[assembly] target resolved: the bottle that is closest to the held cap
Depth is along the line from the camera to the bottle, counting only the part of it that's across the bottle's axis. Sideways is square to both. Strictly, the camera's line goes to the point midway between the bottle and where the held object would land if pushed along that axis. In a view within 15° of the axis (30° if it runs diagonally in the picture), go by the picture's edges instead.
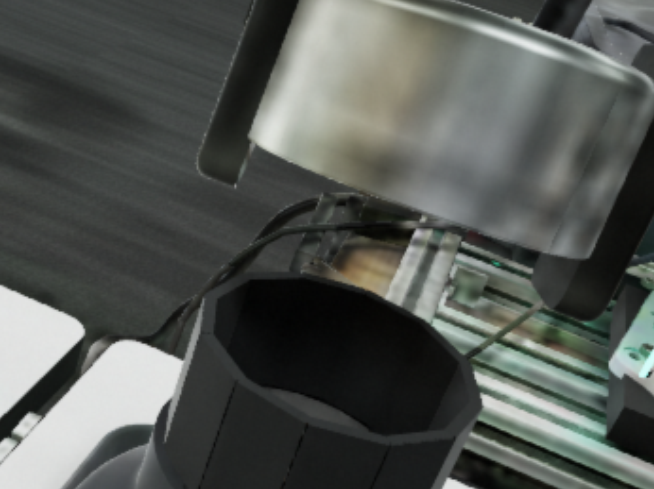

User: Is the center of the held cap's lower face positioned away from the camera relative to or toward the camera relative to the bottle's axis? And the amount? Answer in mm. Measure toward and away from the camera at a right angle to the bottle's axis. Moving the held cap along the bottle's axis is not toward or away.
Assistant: away, 4.2 mm
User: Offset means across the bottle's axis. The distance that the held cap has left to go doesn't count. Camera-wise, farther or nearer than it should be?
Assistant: Farther
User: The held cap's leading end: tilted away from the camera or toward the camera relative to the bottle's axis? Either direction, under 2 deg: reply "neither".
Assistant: toward
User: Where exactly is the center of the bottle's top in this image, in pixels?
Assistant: (341,348)
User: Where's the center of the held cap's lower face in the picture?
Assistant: (411,192)
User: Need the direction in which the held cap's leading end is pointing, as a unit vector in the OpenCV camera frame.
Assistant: [-0.32, 0.92, 0.25]
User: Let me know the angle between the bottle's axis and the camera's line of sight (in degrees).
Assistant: 61 deg
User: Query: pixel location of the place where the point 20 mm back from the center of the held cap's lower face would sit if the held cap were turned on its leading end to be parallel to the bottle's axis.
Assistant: (466,58)
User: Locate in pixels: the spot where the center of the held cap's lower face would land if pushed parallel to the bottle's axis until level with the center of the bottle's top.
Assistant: (352,338)
